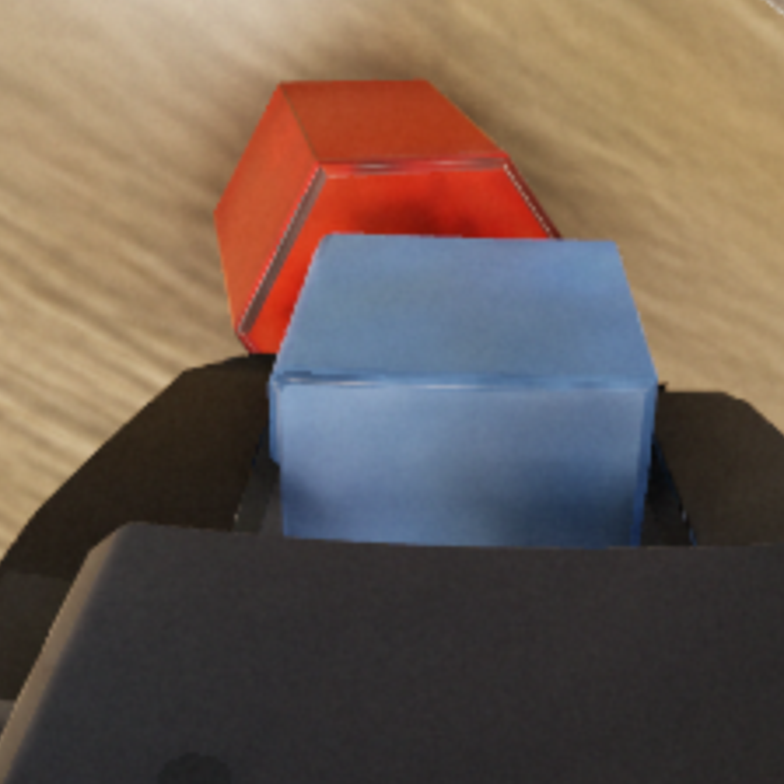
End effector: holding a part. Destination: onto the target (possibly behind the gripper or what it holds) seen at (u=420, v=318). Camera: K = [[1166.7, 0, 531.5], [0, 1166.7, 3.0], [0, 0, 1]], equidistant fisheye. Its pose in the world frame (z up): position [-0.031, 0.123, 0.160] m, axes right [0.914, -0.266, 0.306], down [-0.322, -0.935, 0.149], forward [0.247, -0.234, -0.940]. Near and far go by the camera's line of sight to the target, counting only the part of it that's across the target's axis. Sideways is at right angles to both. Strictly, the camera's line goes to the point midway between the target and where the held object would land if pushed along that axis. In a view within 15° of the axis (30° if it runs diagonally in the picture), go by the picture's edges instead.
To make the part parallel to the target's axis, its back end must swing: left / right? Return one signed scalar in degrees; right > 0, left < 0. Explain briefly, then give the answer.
Leading end at [462, 376]
20 mm back along its center line: [461, 484]
If it were straight, that would be at [523, 479]
The difference has a component of 55.4 px left
At about 12.02 px/mm, that's 55.4 / 12.02 = 4.6 mm
Its back end leans asin(4.6 / 20) = 13° that way, so its leading end points right
Answer: 13
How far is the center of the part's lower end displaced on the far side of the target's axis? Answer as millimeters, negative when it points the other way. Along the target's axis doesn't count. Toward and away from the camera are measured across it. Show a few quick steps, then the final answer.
Leading end at [462, 376], target at [420, 318]
Gap along the axis ≈ 18.3 mm
Pushed straight on, it lands at [420, 305]
Its miss has a component of 11.7 px to the near side
Scale that way ≈ 7.93 px/mm
Offset = 11.7 / 7.93 = 1.5 mm
Answer: -1.5
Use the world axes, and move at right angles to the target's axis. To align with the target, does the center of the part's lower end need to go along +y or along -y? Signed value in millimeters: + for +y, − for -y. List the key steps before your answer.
Move right ≈ -0.8 mm, along [0.99, 0.15, 0.00]
Move to the far side ≈ 1.5 mm, along [0.15, -0.99, 0.00]
y: -0.8 × 0.15 + 1.5 × -0.99 = -1.6 mm
Answer: -1.6
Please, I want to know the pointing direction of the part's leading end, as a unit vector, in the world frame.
[0.24, -0.07, -0.97]
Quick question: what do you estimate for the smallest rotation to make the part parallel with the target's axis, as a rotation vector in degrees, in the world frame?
[4, 14, 0]
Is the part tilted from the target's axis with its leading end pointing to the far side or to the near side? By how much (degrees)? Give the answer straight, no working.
Far side, 6°
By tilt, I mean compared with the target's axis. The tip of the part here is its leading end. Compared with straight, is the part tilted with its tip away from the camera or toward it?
It's tilted with its tip away from the camera.
